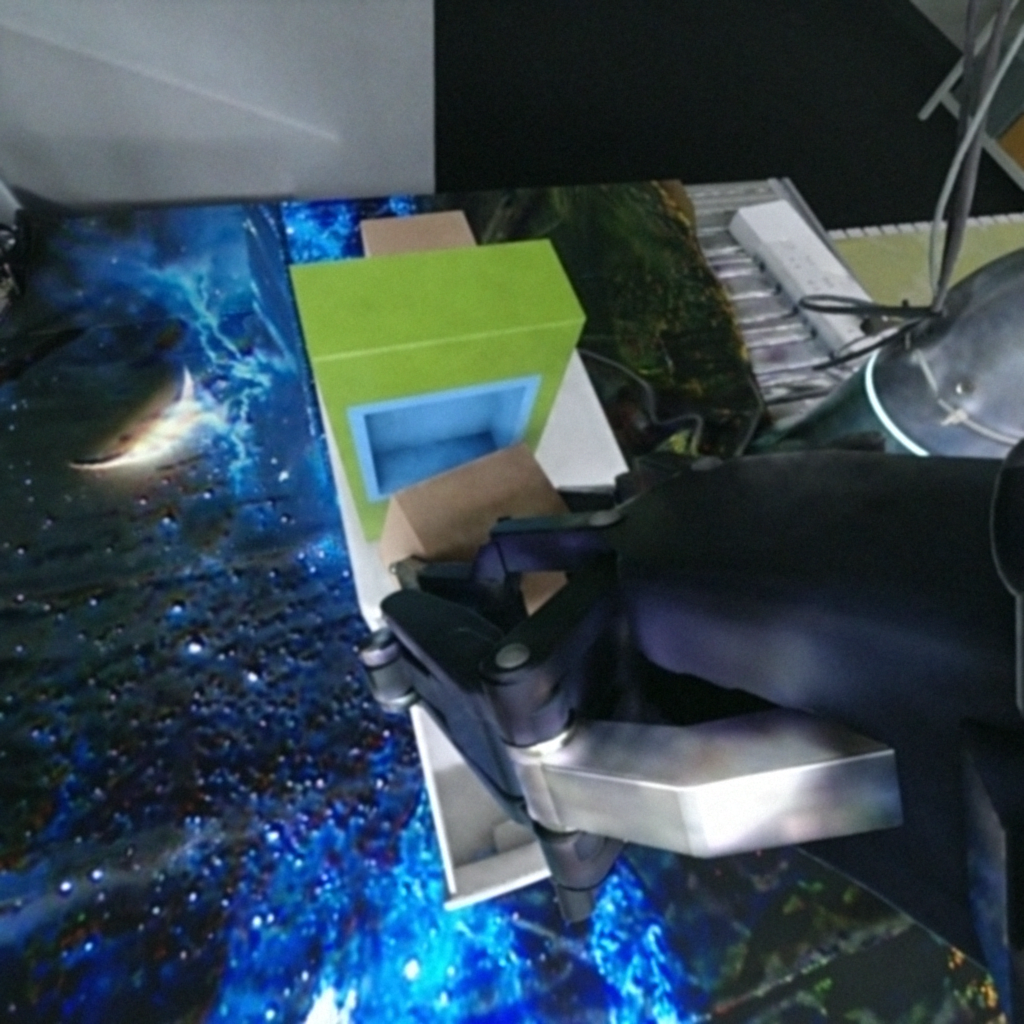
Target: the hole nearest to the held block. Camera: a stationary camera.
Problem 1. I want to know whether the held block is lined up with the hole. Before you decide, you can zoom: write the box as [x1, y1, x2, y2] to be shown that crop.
[240, 340, 580, 680]
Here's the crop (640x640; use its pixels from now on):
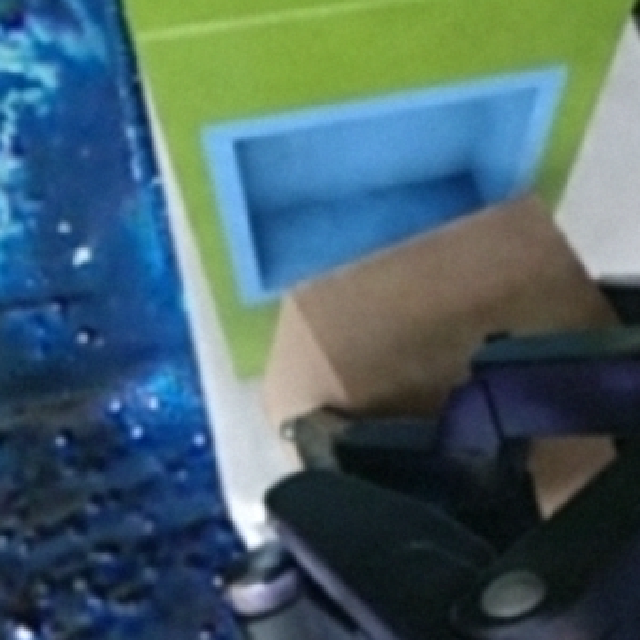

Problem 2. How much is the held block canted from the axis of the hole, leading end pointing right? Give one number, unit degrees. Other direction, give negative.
-13

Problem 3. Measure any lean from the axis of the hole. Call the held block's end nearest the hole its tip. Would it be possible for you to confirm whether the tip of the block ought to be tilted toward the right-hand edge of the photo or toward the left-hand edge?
It ought to be tilted toward the right-hand edge.

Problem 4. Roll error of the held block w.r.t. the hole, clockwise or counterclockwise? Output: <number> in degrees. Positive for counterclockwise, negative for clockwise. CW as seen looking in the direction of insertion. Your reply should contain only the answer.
-9

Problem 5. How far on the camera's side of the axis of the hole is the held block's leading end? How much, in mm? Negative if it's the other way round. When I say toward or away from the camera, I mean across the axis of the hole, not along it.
-11.0

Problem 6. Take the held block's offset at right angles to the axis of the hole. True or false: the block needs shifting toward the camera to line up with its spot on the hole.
True

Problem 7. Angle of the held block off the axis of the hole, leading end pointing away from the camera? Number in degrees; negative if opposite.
-7

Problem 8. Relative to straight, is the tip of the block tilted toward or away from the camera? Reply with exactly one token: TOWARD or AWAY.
TOWARD

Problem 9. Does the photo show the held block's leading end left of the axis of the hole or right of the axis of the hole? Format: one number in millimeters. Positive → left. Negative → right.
6.3

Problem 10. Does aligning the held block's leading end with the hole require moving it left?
No

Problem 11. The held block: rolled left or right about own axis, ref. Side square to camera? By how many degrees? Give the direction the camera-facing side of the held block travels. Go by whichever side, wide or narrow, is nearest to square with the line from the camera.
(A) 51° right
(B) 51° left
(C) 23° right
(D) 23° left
C
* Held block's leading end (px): [387, 300]
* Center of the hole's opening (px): [387, 199]
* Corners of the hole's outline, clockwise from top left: [232, 140], [540, 85], [497, 241], [262, 292]
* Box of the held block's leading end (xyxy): [256, 186, 535, 402]
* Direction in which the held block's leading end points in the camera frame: [-0.52, -0.83, 0.21]
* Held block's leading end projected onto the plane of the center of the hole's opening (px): [366, 231]
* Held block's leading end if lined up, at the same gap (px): [410, 271]
